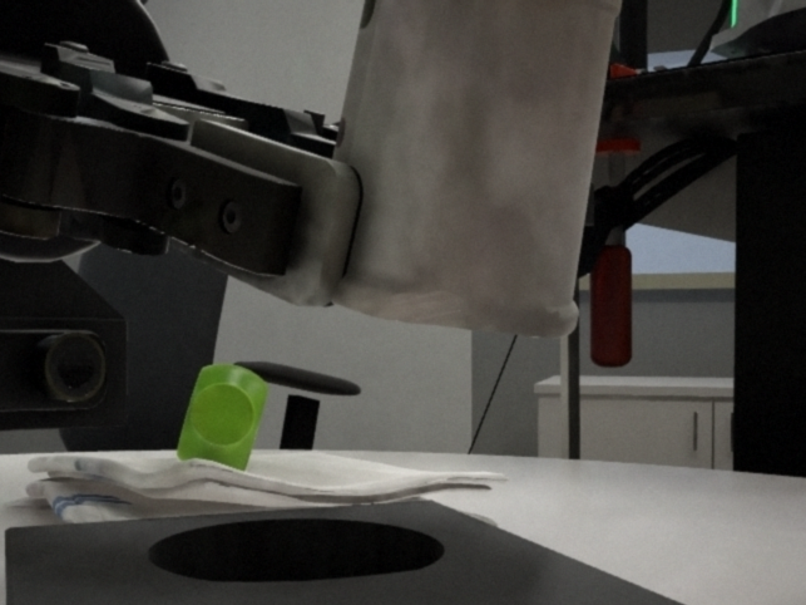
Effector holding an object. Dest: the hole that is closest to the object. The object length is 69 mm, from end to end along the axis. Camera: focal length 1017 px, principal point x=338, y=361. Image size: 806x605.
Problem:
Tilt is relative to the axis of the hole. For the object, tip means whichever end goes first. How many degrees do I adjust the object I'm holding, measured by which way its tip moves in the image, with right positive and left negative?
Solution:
10°

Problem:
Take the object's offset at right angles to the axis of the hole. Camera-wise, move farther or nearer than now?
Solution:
Nearer

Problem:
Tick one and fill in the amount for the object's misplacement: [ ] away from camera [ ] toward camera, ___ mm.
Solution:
Away from camera, 11 mm

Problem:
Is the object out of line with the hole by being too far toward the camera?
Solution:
No

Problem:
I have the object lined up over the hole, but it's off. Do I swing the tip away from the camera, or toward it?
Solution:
Toward the camera.

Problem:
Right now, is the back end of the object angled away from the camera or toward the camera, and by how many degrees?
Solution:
Toward the camera, 12 degrees

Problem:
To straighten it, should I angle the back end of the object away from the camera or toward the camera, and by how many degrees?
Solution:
Away from the camera, 12 degrees

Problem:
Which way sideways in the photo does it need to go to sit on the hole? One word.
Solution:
left

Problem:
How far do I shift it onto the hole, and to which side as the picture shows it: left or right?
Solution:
22 mm to the left

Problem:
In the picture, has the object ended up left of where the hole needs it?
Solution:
No
